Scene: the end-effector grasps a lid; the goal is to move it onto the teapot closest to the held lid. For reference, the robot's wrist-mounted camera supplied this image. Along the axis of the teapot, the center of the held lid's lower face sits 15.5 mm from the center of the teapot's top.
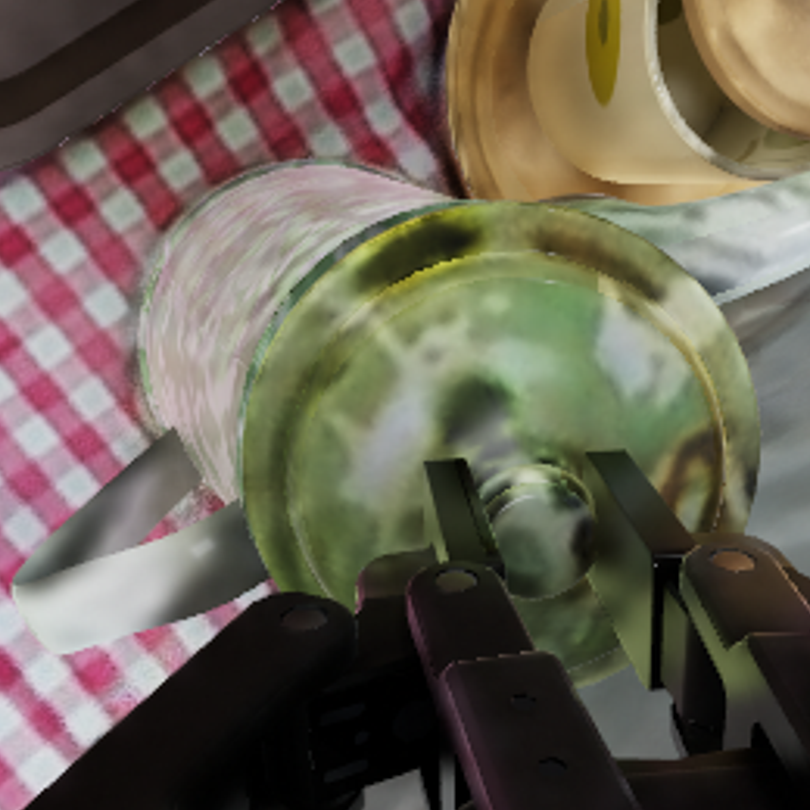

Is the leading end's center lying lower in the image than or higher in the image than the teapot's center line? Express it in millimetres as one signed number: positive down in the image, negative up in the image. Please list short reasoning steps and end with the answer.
Leading end at (502, 466), teapot at (475, 449)
Gap along the axis ≈ 15.5 mm
Pushed straight on, it lands at (475, 448)
Its miss has a component of 1.3 px up in the image
Scale that way ≈ 4.86 px/mm
Offset = 1.3 / 4.86 = 0.3 mm
So: -0.3
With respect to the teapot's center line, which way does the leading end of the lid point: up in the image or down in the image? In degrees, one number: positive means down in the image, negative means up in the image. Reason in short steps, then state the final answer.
Leading end at (502, 466)
30 mm back along its center line: (532, 534)
If it were straight, that would be at (567, 510)
The difference has a component of 23.0 px down in the image
At about 6.06 px/mm, that's 23.0 / 6.06 = 3.8 mm
Its back end leans asin(3.8 / 30) = 7° that way, so its leading end points up in the image
So: -7
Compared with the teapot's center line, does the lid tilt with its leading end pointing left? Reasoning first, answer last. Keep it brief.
Leading end at (502, 466)
30 mm back along its center line: (532, 534)
If it were straight, that would be at (567, 510)
The difference has a component of 32.5 px left
At about 5.89 px/mm, that's 32.5 / 5.89 = 5.5 mm
Its back end leans asin(5.5 / 30) = 11° that way, so its leading end points right
So: no
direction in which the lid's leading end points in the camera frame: [-0.07, -0.31, 0.95]
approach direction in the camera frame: [-0.25, -0.18, 0.95]
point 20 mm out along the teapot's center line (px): (511, 473)
